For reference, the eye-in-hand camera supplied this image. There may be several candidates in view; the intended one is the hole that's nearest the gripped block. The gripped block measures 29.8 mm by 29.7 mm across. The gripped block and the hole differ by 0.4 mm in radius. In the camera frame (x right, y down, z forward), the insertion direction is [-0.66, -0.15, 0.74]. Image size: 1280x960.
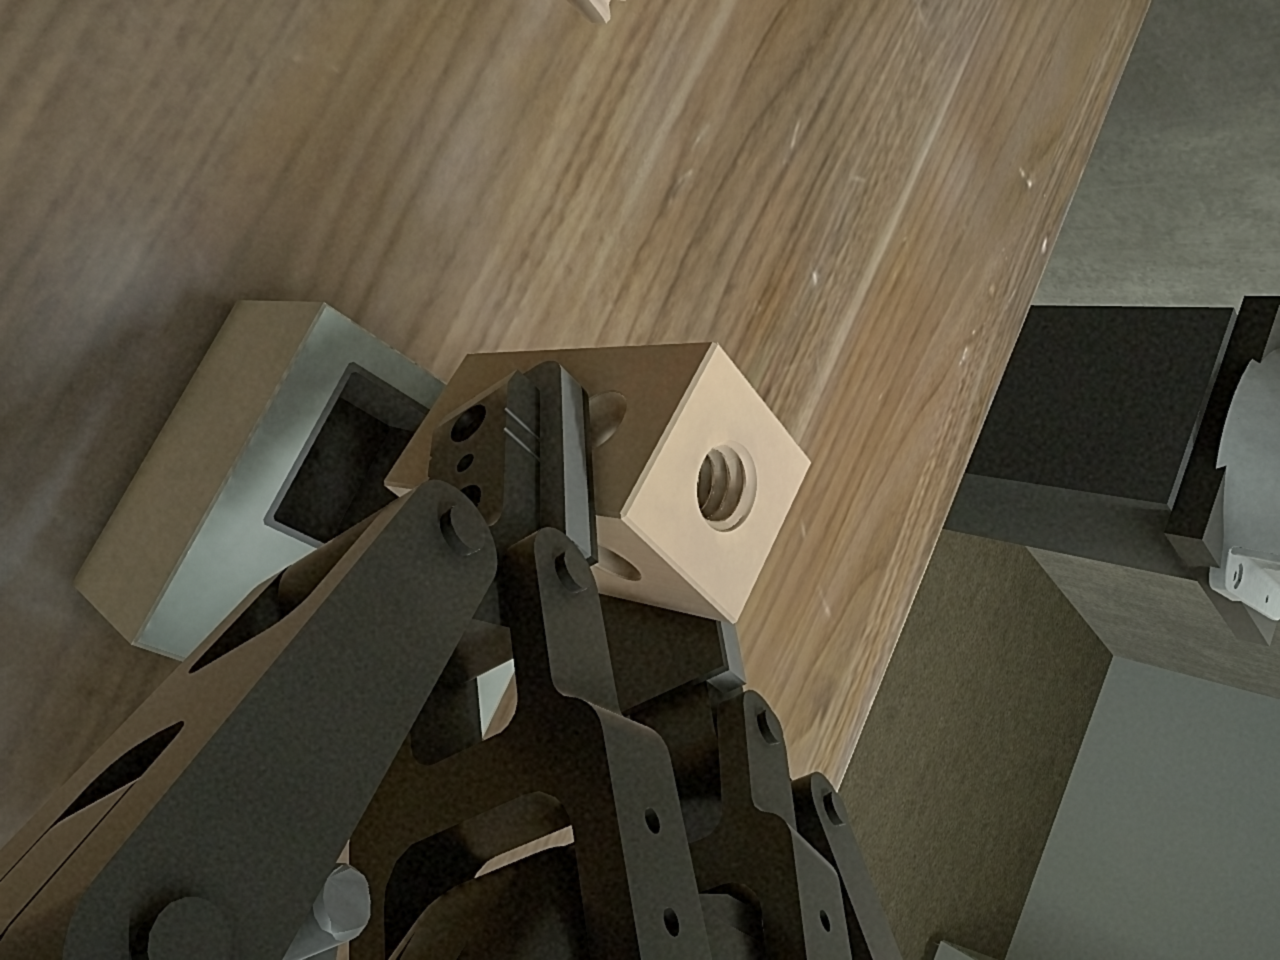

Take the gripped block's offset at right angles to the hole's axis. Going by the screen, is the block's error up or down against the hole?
The error is up on the screen.
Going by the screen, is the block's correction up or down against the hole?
The correction is down on the screen.
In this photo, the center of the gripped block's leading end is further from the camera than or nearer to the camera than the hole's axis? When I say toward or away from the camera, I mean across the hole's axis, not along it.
Further
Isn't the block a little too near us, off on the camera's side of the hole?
No
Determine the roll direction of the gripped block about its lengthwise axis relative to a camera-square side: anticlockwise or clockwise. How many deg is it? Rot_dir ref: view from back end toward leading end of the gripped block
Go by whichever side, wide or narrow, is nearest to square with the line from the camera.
31 degrees clockwise
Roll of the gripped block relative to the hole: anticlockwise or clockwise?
Clockwise
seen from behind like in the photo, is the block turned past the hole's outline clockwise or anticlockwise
clockwise
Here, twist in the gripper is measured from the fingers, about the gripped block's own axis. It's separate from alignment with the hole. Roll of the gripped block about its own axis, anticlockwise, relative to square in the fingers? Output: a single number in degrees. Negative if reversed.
-1
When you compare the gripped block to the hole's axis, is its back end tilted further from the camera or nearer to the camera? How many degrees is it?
1 degree further
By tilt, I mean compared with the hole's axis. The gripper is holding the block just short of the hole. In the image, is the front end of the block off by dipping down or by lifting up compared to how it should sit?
down
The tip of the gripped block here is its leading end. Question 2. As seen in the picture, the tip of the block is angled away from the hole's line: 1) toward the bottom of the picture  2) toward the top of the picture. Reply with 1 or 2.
1
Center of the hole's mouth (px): [381, 480]
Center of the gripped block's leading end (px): [479, 462]
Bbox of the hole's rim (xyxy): [271, 370, 476, 582]
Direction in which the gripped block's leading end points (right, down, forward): [-0.70, -0.07, 0.71]
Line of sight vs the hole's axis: 28 degrees
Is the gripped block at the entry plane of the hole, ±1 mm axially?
No
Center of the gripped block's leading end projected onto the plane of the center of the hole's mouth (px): [446, 454]
